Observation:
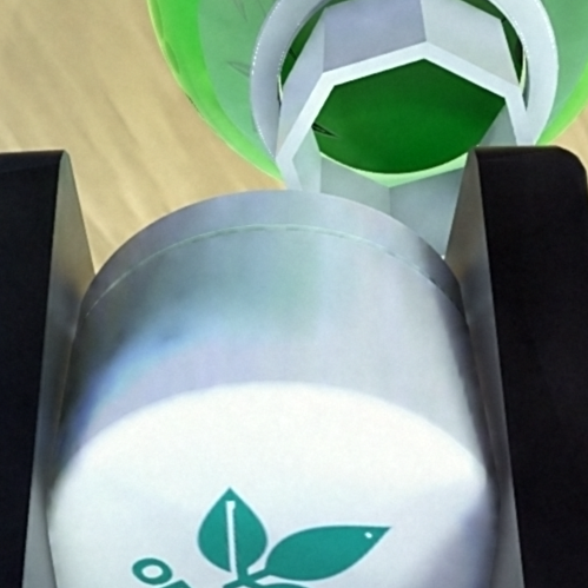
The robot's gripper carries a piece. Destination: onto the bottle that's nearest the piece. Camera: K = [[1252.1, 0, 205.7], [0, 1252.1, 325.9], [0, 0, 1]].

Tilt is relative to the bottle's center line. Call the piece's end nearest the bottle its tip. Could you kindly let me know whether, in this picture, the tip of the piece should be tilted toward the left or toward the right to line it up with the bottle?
The tip should be tilted toward the right.
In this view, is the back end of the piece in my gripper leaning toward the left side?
No
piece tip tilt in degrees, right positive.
-2.9
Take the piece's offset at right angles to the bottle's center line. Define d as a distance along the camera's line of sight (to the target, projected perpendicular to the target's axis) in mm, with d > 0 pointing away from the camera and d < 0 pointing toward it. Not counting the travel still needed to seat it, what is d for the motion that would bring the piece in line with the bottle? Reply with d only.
-0.6
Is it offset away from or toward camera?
Away
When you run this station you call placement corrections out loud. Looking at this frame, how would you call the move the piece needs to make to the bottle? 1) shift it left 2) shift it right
2
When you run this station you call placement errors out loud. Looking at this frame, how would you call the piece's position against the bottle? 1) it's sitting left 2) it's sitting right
1
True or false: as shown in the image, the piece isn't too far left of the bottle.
False
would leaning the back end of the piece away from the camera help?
no
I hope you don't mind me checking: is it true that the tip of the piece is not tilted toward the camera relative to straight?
No
